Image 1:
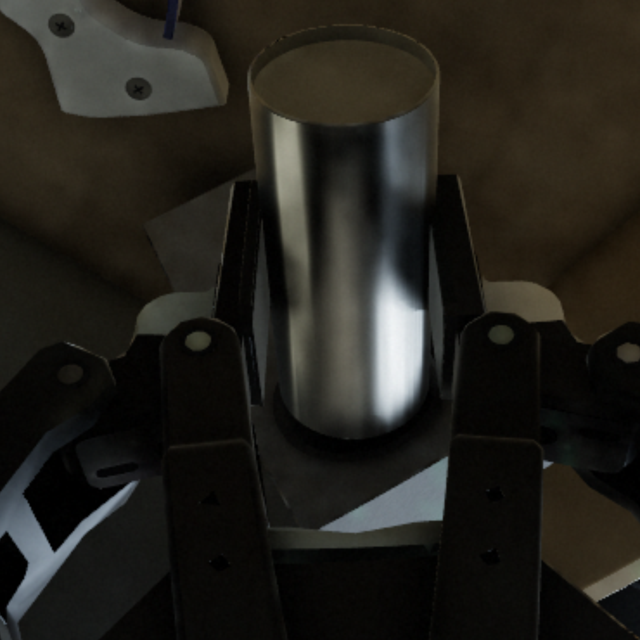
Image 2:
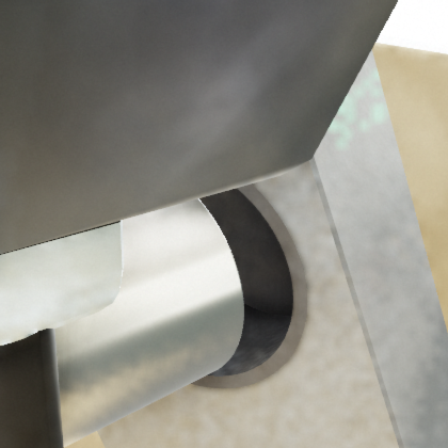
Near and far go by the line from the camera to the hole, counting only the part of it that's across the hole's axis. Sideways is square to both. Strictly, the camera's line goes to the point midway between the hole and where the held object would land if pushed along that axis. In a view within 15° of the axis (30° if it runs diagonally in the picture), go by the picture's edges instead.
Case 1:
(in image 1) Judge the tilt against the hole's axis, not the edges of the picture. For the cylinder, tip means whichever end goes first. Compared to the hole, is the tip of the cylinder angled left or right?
Left.
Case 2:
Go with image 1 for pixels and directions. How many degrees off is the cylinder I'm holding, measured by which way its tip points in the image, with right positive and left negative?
-14°
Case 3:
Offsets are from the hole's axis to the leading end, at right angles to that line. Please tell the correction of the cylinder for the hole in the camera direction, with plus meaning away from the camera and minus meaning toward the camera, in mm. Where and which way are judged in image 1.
+2 mm
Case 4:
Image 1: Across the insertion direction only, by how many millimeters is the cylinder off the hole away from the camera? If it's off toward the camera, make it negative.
-2 mm
